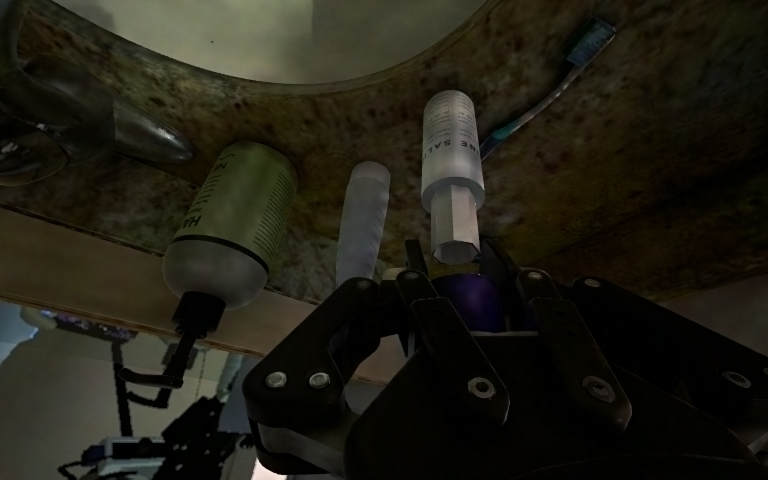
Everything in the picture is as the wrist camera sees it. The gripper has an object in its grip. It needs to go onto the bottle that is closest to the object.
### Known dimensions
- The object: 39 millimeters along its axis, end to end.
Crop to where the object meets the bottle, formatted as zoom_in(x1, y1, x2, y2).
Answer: zoom_in(410, 210, 530, 330)
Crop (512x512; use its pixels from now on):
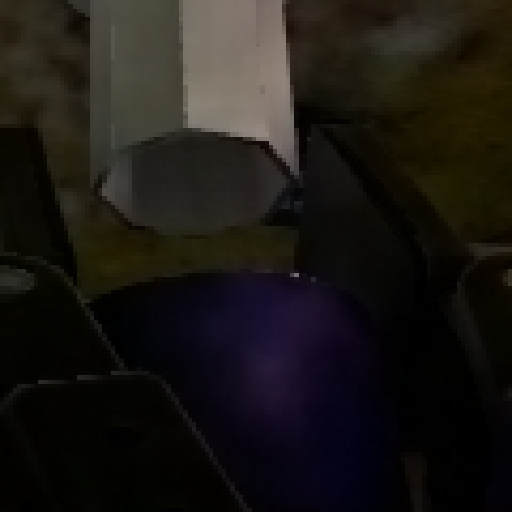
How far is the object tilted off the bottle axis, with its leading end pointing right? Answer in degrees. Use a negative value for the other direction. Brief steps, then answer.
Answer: Leading end at (205, 349)
10 mm back along its center line: (217, 436)
If it were straight, that would be at (209, 436)
The difference has a component of 7.7 px right
At about 9.92 px/mm, that's 7.7 / 9.92 = 0.8 mm
Its rear end leans asin(0.8 / 10) = 5° that way, so its leading end points left
Answer: -5
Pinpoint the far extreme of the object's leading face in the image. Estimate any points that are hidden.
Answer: (208, 416)
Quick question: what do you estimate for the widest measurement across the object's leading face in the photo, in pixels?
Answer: 336 px
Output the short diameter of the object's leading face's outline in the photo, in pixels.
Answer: 147 px
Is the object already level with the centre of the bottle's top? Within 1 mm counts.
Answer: No
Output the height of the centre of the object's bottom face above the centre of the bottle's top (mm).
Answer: 20.8 mm
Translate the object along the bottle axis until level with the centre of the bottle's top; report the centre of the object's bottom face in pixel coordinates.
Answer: (197, 187)
